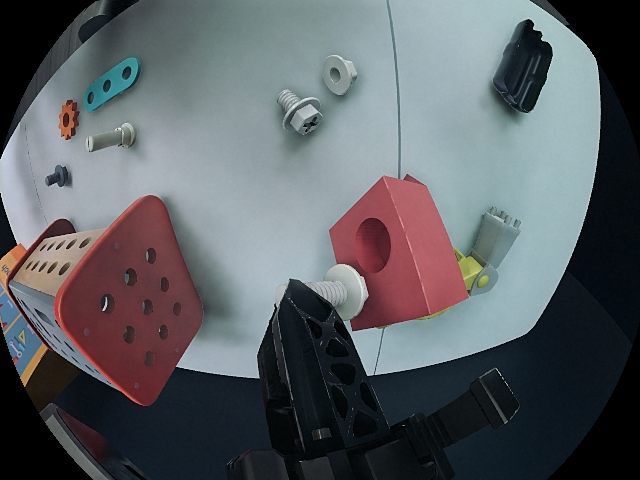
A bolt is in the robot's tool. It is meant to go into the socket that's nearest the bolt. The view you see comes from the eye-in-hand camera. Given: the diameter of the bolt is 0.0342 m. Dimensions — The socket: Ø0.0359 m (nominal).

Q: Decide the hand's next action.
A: Tilt the bolt's tail end 2° toward the bottom of the picture and 14° away from the viewer, pivoting on its leading end. Move the bolt 27.8 mm toward the top of the picture and 7.1 mm toward the viewer. Then push it straight in.
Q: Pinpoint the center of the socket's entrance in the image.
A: (371, 245)
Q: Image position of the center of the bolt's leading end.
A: (354, 290)
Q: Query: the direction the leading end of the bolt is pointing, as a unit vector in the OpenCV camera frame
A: [0.75, 0.07, 0.65]
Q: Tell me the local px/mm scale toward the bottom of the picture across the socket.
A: 1.6
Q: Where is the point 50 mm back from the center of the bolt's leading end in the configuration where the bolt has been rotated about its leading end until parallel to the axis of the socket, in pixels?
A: (278, 301)
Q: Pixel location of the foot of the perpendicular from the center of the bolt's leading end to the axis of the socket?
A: (357, 245)
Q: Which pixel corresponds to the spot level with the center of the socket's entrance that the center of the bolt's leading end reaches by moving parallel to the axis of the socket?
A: (368, 288)
